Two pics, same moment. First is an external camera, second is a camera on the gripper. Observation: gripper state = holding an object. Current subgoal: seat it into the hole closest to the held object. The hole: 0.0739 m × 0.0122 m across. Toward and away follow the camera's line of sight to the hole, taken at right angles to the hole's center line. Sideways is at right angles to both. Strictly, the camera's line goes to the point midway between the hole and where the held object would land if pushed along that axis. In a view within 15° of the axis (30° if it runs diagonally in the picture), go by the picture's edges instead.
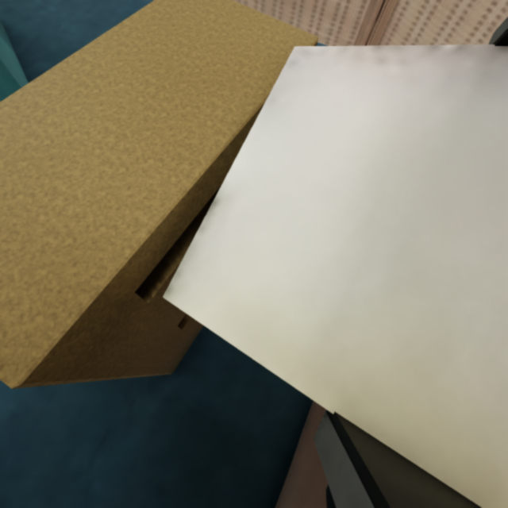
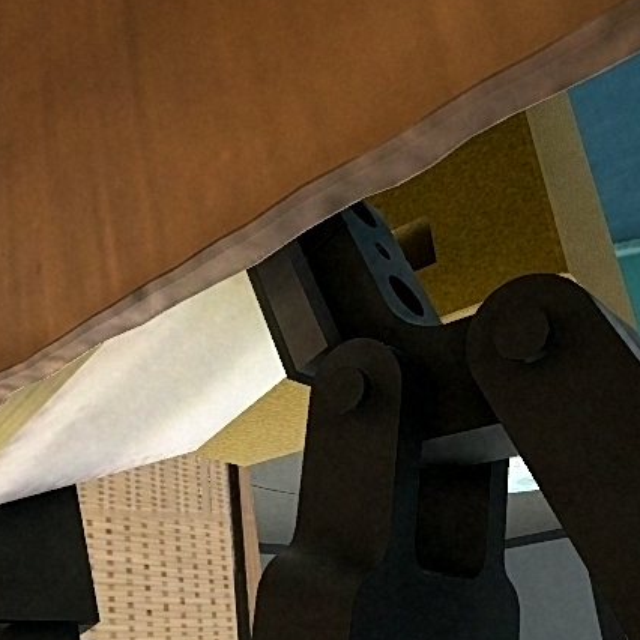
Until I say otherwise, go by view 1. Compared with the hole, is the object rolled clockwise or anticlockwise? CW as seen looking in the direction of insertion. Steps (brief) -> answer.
Across its leading end, its midline runs from (176,300) to (299,65)
Matched to the hole, that would run from (149,287) to (304,100)
So it's rolled about 18° anticlockwise
Answer: anticlockwise
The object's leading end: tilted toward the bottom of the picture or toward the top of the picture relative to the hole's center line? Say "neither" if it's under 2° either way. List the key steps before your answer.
Leading end at (241,176)
50 mm back along its center line: (462,240)
If it were straight, that would be at (420,271)
The difference has a component of 36.9 px toward the top of the picture
At about 4.99 px/mm, that's 36.9 / 4.99 = 7.4 mm
Its tail end leans asin(7.4 / 50) = 9° that way, so its leading end points toward the bottom of the picture
Answer: down
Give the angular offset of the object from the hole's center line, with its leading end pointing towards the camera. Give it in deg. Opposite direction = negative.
-18
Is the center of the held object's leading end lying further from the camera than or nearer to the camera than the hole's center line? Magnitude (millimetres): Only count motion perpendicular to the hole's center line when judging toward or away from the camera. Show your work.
View 1: leading end at (241,176), hole at (218,201)
View 2: leading end at (279,352), hole at (294,299)
Let g be the gap along the axis, d the offset away from view 1's camera, and s the offset downward in view 1
s ≈ -9.4 mm
In view 1 it looks 2.3 mm out along the axis: 0.94 g + 0.34 d + 0.02 s = 2.3
In view 2 it looks -2.9 mm out along the axis: 0.67 g + 0.72 d - 0.19 s = -2.9
Solving: g = 7.5 mm, d = -13.5 mm
Answer: nearer, 13.5 mm
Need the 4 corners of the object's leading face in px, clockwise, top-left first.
(294,45), (303,82), (189,303), (161,297)
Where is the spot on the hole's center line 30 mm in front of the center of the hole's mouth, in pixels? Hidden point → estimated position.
(300,247)
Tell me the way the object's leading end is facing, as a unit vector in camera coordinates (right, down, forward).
[-0.82, -0.36, 0.45]
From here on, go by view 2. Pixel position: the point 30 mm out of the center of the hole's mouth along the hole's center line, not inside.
(214,256)
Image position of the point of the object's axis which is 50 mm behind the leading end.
(138,365)
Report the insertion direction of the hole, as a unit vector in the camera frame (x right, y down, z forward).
[0.67, 0.22, 0.71]
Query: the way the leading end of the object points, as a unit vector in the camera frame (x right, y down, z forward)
[0.59, -0.09, 0.80]
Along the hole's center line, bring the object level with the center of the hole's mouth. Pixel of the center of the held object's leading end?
(298,360)
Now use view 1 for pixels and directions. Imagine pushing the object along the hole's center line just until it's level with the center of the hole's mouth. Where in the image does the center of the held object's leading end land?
(217,164)
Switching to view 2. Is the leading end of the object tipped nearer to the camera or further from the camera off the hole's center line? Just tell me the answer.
further
